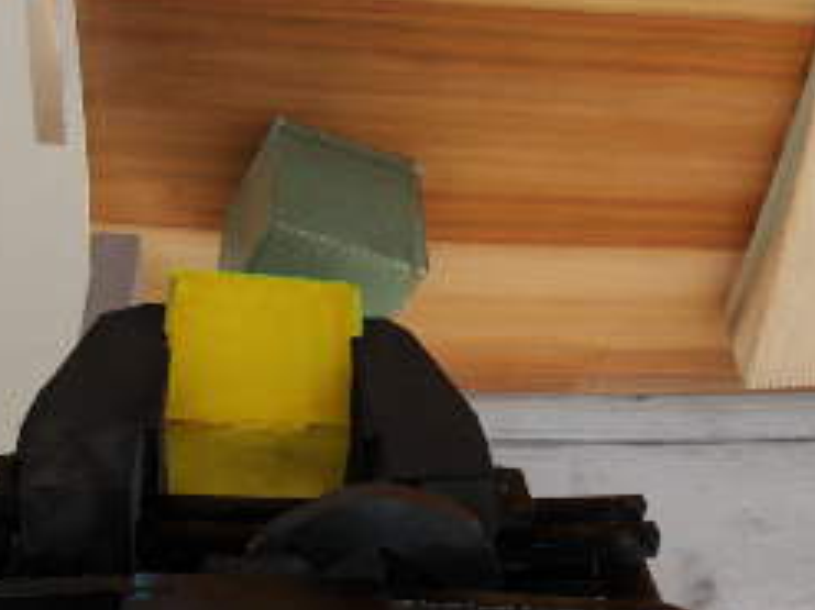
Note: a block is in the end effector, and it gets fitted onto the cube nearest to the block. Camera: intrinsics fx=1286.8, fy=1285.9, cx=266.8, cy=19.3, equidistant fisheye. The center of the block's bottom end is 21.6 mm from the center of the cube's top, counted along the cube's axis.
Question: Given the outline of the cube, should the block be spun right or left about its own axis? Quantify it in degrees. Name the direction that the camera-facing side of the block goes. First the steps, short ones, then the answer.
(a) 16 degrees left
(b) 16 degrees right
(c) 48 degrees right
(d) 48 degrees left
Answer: Across its leading end, its midline runs from (163, 324) to (345, 339)
Matched to the cube, that would run from (168, 308) to (338, 354)
So it's rolled about 16° left
Answer: b
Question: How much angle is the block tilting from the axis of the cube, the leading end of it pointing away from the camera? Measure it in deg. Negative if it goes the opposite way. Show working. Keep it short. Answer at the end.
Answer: Leading end at (255, 332)
20 mm back along its center line: (253, 435)
If it were straight, that would be at (250, 434)
The difference has a component of 0.6 px away from the camera
At about 3.92 px/mm, that's 0.6 / 3.92 = 0.2 mm
Its back end leans asin(0.2 / 20) = 1° that way, so its leading end points towards the camera
Answer: -1
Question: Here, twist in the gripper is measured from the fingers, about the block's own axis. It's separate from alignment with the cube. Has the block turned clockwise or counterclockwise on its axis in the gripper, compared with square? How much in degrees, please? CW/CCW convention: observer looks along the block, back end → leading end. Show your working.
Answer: Across its leading end, its midline runs from (163, 324) to (345, 339)
Square in the fingers, that would run from (163, 329) to (346, 334)
So it's rolled about 5° clockwise
Answer: 5 degrees clockwise
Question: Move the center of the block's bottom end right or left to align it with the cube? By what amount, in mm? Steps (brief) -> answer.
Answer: Leading end at (255, 332), cube at (318, 301)
Gap along the axis ≈ 21.6 mm
Pushed straight on, it lands at (259, 236)
Its miss has a component of 60.4 px left
Scale that way ≈ 5.76 px/mm
Offset = 60.4 / 5.76 = 10.5 mm
Answer: 10.5 mm right
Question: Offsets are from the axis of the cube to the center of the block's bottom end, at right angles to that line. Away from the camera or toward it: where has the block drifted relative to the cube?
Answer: Toward it
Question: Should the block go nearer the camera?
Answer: No
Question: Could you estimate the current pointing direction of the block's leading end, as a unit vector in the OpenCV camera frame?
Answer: [0.01, -0.59, 0.81]
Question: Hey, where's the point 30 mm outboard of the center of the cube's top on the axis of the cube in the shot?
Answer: (318, 437)
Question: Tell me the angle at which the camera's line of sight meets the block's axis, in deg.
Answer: 50
